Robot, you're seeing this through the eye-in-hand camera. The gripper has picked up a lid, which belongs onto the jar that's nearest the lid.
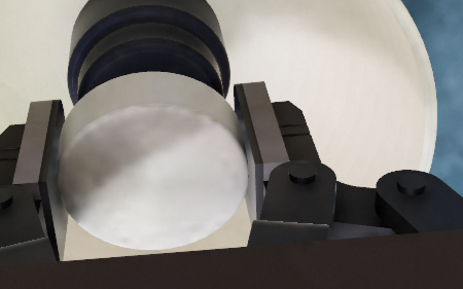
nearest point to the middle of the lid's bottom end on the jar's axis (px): (153, 145)
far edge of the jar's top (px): (155, 168)
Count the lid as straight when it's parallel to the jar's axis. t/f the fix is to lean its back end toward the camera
true
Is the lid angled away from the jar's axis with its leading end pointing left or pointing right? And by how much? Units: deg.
right, 1°
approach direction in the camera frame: [-0.02, -0.56, 0.83]
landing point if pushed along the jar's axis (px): (148, 109)
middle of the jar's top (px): (151, 108)
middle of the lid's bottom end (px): (151, 146)
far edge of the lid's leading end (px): (156, 212)
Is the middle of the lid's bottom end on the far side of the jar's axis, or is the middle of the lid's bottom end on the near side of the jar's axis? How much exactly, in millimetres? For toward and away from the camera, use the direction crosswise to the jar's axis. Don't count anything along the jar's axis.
far side, 0.2 mm
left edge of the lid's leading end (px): (59, 152)
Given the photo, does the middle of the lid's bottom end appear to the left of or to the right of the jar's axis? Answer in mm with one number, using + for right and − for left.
-0.6
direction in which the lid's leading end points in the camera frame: [-0.02, -0.63, 0.78]
